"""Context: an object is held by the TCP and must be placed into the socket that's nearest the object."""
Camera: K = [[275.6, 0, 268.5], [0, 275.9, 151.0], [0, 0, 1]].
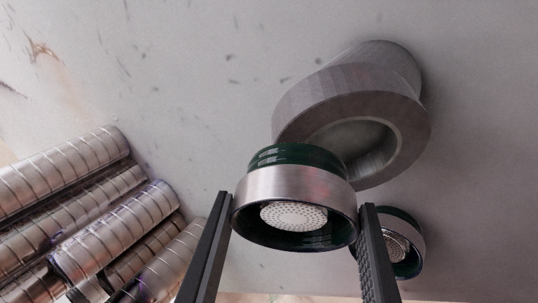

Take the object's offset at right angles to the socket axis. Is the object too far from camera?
No

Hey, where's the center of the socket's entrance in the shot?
(348, 154)

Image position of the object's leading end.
(296, 172)

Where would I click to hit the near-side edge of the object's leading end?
(285, 141)

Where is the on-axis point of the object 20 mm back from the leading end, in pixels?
(294, 202)

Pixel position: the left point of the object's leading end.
(251, 175)

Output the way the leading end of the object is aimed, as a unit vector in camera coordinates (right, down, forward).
[0.12, -0.79, 0.61]

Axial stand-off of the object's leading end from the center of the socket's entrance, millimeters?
15 mm

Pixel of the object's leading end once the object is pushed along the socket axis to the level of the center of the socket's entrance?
(293, 154)

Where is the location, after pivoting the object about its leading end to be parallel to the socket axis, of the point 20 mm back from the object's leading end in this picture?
(300, 201)

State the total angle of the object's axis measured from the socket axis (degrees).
10
